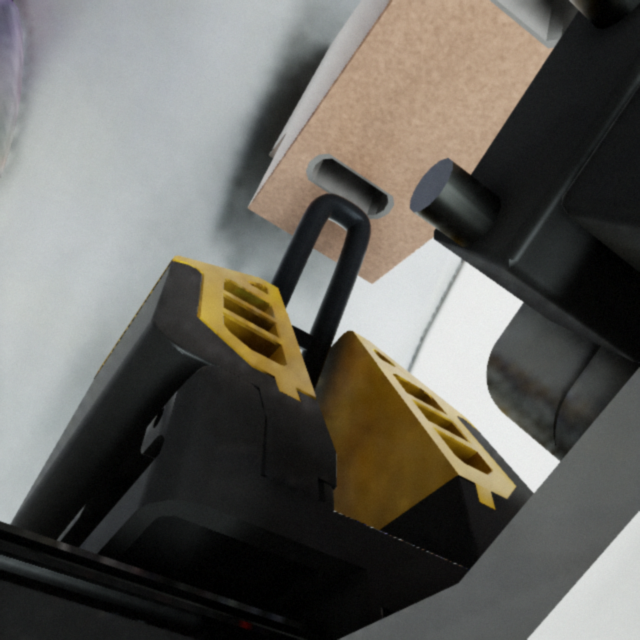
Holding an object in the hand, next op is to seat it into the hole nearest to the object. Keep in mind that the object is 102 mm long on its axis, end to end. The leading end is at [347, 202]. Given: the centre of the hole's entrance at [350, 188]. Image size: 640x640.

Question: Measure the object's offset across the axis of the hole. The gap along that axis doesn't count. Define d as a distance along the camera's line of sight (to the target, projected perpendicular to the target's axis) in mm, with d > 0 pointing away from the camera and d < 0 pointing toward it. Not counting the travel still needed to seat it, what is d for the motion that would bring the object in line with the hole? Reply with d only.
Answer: -1.8

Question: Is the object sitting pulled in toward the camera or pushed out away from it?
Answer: Pushed out away from the camera, 1.8 mm.

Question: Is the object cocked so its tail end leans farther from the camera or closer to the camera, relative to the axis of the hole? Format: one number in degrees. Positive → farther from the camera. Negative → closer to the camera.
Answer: +13
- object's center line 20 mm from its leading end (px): [321, 264]
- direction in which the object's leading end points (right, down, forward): [0.36, -0.88, 0.32]
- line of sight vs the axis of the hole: 45°
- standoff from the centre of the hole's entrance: 3.8 mm
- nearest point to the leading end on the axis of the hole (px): [346, 197]
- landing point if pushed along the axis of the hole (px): [350, 193]
